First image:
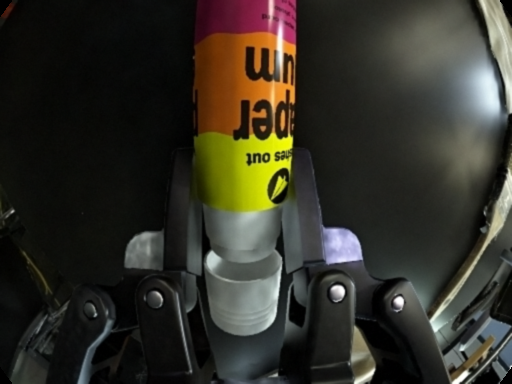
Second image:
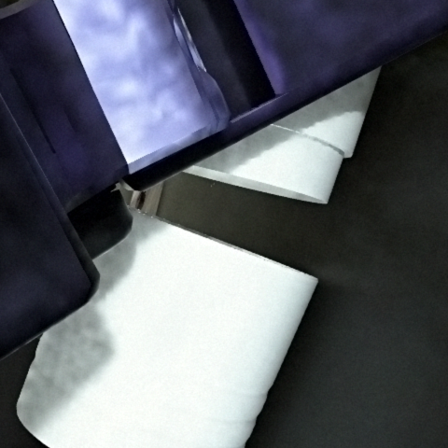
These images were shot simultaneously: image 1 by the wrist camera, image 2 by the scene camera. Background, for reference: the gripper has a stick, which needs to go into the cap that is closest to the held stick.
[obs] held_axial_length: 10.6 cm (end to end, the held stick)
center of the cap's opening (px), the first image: (242, 258)
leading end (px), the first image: (243, 242)
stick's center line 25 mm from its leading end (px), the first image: (243, 178)
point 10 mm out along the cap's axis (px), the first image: (242, 235)
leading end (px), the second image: (228, 183)
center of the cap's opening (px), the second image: (204, 235)
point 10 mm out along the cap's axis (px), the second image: (234, 159)
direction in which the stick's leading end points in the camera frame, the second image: [-0.24, 0.95, 0.22]
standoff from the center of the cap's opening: 7 mm
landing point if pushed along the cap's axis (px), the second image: (207, 236)
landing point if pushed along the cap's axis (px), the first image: (243, 258)
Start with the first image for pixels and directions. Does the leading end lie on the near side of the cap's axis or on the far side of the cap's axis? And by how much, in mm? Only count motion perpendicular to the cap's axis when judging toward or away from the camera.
0 mm
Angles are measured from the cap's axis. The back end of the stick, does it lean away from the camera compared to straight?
No
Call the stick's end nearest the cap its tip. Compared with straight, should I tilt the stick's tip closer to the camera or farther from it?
Closer to the camera.
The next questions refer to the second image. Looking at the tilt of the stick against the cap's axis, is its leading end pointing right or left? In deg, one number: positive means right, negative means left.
+6
